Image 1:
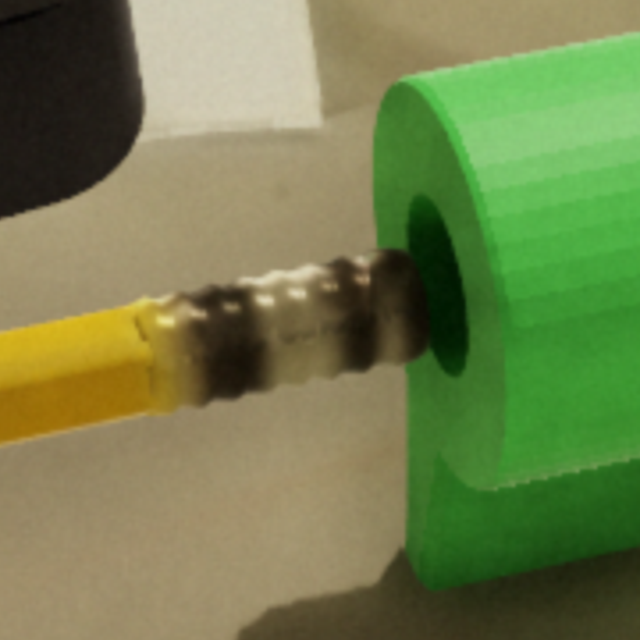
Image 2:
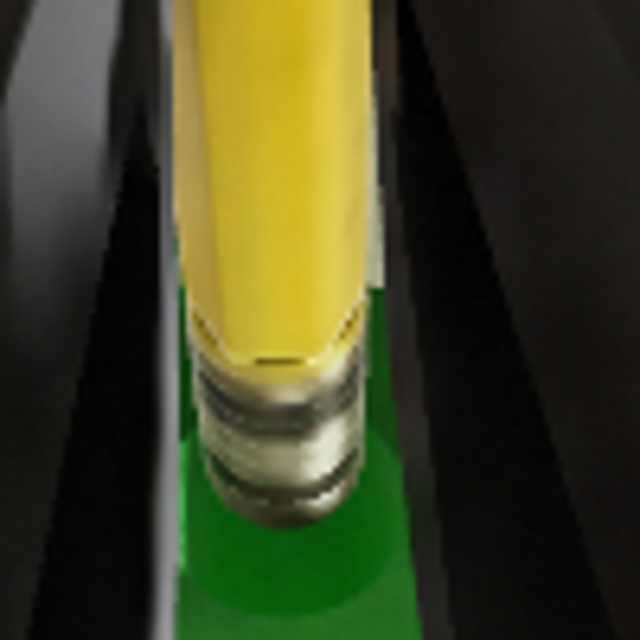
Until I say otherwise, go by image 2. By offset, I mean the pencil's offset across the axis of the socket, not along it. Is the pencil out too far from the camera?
Yes
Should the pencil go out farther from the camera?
No
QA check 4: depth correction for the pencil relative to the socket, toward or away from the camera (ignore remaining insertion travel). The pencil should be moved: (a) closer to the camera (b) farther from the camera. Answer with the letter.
a
